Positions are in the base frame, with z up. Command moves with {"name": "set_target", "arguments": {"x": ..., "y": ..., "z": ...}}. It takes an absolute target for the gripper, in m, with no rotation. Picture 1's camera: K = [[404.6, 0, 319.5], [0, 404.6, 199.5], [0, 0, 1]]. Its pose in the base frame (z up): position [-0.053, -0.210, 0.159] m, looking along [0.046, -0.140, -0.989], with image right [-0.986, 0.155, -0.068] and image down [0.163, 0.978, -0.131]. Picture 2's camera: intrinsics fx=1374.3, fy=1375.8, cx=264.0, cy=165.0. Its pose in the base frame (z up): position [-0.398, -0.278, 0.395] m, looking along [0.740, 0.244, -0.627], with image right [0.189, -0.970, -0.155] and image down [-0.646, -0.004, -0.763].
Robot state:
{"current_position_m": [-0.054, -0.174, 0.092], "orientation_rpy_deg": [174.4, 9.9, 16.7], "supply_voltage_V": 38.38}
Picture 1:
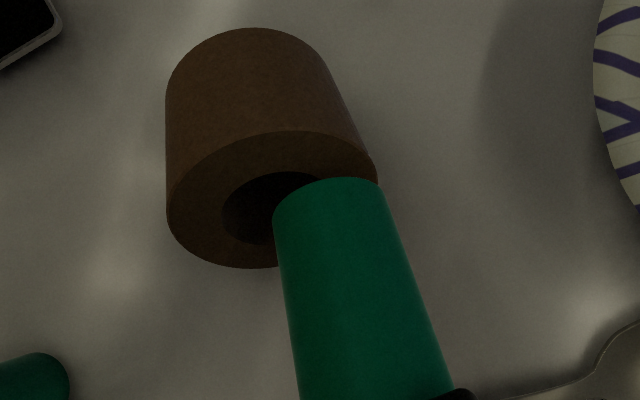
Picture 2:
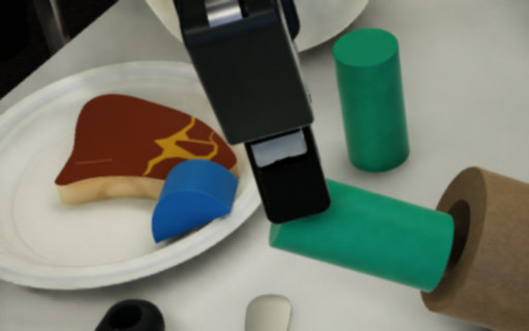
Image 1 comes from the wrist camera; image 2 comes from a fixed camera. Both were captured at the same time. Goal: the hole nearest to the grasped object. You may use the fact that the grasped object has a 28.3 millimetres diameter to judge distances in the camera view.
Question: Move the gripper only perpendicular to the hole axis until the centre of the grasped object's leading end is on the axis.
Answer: {"name": "set_target", "arguments": {"x": -0.042, "y": -0.171, "z": 0.091}}
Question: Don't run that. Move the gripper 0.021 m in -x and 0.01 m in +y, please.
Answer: {"name": "set_target", "arguments": {"x": -0.075, "y": -0.164, "z": 0.092}}
